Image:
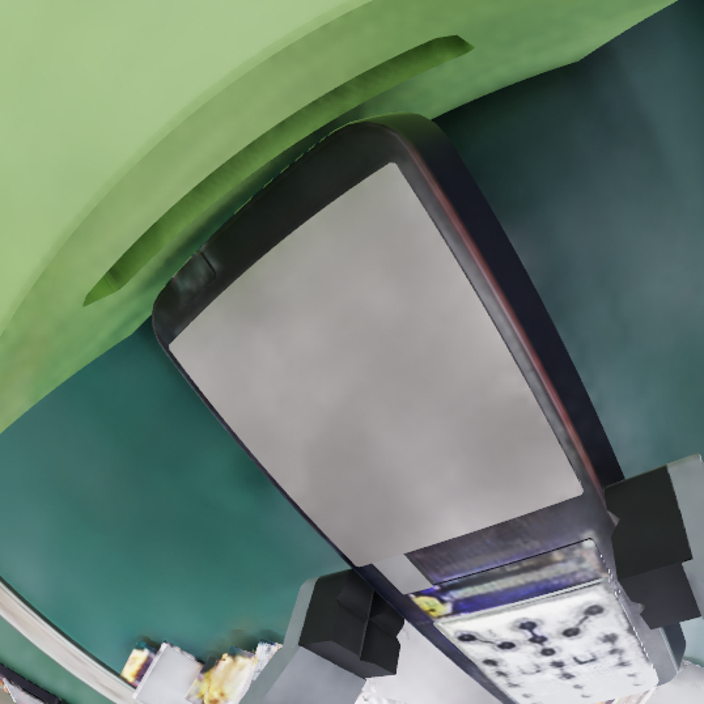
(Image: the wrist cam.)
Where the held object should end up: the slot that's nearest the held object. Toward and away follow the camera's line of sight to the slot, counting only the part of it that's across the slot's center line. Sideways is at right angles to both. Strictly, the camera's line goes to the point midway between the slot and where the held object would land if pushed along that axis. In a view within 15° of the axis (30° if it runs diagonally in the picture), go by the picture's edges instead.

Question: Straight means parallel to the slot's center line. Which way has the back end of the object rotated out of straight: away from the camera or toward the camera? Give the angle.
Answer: Toward the camera, 4°
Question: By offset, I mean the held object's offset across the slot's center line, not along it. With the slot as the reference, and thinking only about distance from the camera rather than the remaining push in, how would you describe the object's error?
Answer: Further from the camera than the target
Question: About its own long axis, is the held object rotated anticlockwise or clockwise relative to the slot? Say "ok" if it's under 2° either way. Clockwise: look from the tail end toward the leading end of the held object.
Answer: Anticlockwise
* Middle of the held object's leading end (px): [249, 206]
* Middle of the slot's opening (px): [255, 156]
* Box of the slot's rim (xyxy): [84, 35, 472, 306]
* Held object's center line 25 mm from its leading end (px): [351, 352]
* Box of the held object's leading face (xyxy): [150, 103, 395, 300]
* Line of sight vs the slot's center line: 75°
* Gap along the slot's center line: 2 mm
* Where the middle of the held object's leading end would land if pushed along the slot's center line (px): [241, 193]
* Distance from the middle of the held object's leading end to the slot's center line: 14 mm
